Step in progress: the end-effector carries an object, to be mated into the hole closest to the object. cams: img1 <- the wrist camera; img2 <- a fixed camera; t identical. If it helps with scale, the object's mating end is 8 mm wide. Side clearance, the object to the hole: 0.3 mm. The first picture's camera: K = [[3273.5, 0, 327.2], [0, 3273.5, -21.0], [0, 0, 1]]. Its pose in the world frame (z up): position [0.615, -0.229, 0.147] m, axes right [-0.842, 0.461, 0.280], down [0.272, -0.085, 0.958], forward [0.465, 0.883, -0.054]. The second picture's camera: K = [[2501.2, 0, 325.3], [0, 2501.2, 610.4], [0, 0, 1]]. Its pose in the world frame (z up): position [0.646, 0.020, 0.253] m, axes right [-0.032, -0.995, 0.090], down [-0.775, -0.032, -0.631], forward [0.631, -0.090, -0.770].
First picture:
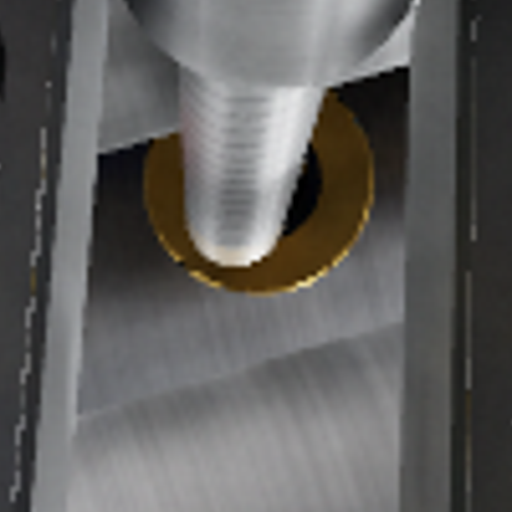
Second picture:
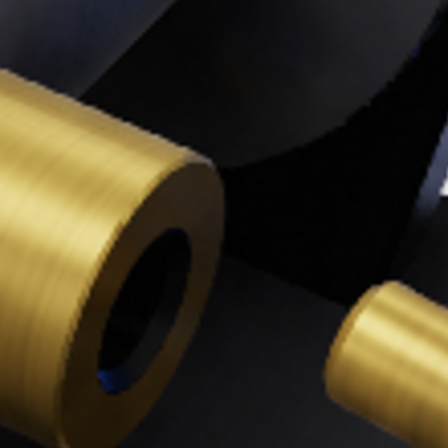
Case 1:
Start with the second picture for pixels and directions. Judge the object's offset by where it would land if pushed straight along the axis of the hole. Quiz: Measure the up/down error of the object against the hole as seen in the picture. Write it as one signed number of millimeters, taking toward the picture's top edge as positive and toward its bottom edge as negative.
+4 mm

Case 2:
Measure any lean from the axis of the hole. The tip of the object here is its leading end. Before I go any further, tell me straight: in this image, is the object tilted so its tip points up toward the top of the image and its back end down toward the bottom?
Yes

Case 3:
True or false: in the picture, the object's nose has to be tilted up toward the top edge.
False

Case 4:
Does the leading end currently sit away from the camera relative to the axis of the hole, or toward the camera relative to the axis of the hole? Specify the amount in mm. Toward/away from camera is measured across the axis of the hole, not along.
0 mm

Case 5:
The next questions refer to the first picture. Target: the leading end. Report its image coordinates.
(234, 218)

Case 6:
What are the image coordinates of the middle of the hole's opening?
(258, 179)

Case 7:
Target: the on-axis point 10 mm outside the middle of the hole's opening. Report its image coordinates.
(259, 178)

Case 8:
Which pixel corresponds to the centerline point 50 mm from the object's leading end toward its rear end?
(242, 157)

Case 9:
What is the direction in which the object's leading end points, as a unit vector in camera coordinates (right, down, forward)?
[-0.04, 0.15, 0.99]

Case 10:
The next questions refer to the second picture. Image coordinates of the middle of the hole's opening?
(144, 310)

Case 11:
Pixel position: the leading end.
(352, 334)

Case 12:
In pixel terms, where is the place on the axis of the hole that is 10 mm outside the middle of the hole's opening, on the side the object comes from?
(287, 377)

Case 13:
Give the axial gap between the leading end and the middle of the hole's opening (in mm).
13 mm

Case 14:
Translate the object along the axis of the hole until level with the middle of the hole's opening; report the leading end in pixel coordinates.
(171, 252)

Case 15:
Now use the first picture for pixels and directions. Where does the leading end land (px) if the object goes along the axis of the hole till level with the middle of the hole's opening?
(235, 218)

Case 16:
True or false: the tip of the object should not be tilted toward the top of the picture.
False

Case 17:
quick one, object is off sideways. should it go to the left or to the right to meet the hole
to the right

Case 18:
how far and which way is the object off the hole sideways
2 mm left
